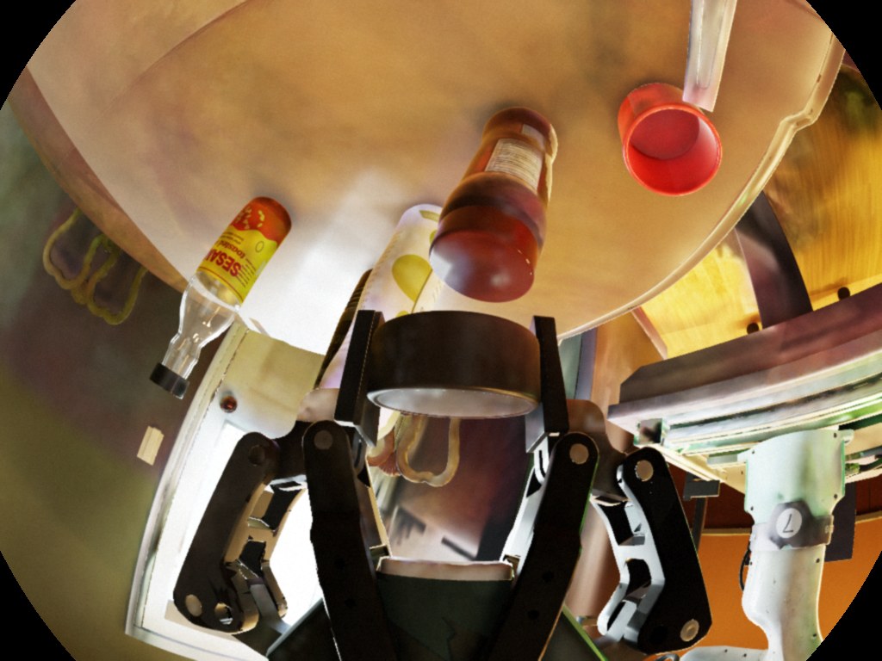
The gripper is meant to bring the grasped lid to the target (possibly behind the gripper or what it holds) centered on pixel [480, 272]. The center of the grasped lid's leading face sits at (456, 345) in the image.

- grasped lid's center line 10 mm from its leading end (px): (454, 377)
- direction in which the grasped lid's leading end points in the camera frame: [0.05, -0.93, 0.38]
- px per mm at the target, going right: 2.7
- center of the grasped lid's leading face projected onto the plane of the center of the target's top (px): (483, 259)
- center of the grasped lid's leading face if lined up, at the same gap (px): (454, 354)
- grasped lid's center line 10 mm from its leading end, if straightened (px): (446, 374)
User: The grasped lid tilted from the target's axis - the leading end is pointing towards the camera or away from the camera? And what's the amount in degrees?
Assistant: 5.1 degrees towards
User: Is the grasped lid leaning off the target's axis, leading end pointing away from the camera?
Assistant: no
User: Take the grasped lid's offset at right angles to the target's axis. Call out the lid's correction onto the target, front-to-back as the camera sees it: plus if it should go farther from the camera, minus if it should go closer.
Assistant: +7 mm
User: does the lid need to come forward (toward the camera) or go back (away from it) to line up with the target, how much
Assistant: back, 7 mm
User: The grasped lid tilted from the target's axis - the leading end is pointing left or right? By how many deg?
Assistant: 14.5 degrees left
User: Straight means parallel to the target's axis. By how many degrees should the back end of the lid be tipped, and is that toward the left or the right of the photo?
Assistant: 14.5°, toward the left.
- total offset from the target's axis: 7 mm
